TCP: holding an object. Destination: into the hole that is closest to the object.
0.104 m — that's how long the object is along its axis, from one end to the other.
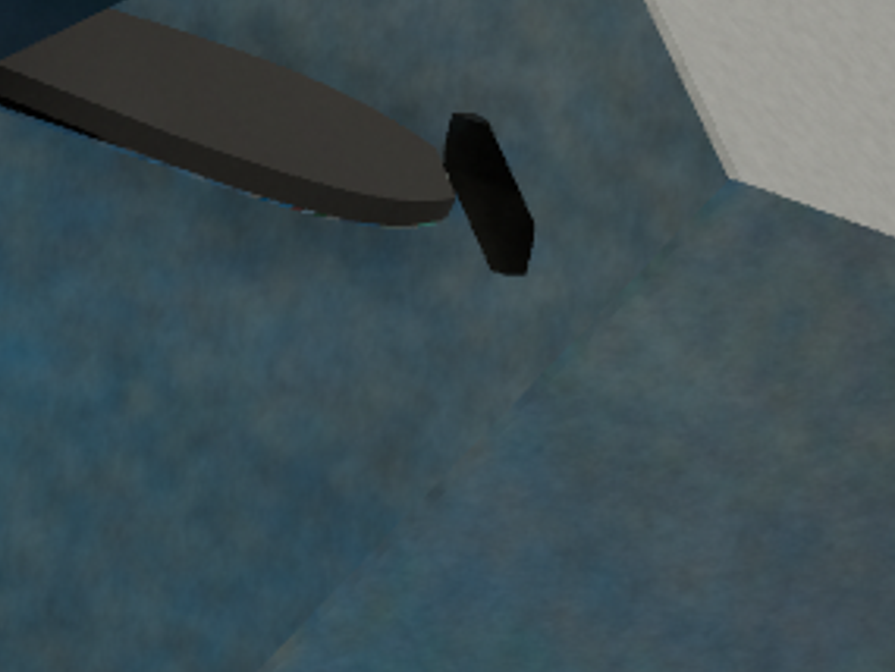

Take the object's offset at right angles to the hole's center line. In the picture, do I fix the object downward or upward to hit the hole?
Fix it upward in the picture.
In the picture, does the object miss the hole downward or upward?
It misses downward in the picture.
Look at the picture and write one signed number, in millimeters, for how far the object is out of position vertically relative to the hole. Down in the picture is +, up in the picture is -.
+0.6 mm
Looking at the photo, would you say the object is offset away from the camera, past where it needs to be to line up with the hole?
No
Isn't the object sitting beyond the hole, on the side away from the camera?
No
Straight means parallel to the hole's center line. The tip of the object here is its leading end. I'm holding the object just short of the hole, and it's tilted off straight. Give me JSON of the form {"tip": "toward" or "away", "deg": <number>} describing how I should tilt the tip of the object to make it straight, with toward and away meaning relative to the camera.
{"tip": "away", "deg": 4}
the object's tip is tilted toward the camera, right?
yes
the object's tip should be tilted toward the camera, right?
no
